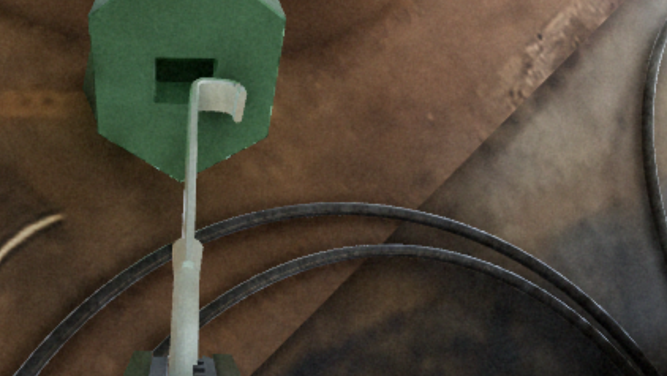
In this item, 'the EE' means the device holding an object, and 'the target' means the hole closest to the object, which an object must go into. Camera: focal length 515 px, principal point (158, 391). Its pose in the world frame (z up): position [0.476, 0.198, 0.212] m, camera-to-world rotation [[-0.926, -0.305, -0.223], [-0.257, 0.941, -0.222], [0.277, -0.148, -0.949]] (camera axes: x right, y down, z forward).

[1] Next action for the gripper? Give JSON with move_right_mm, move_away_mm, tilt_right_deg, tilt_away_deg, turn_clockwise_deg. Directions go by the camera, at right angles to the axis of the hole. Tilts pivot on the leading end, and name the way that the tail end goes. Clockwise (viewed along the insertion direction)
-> {"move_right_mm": -9.2, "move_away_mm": 2.2, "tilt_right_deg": 2, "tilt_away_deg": -9, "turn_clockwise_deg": -3}
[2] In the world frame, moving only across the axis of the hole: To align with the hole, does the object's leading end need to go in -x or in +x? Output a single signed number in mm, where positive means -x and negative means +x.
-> -7.2
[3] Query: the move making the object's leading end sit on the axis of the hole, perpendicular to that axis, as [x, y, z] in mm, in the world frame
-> [7.2, 3.4, -5.2]
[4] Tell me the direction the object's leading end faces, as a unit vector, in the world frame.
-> [0.09, -0.93, -0.36]
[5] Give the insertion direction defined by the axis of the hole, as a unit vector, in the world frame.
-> [0.05, -0.87, -0.50]
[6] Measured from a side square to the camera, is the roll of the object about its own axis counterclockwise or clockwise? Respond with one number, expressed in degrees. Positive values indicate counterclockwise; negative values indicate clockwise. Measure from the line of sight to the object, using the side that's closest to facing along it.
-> -8.8
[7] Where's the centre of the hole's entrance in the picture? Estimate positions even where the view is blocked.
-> (184, 81)
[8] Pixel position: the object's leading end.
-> (216, 93)
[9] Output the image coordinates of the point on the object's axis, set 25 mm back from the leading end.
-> (216, 146)
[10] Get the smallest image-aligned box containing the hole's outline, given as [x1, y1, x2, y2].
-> [152, 57, 217, 104]
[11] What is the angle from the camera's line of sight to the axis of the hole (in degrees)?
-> 18.2
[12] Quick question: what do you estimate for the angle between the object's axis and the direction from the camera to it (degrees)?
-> 27.8
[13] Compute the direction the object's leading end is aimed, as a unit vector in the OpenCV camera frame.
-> [0.06, -0.85, 0.53]
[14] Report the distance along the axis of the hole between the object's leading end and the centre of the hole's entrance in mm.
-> 18.0 mm
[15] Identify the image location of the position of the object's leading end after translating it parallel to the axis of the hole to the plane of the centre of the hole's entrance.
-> (214, 70)
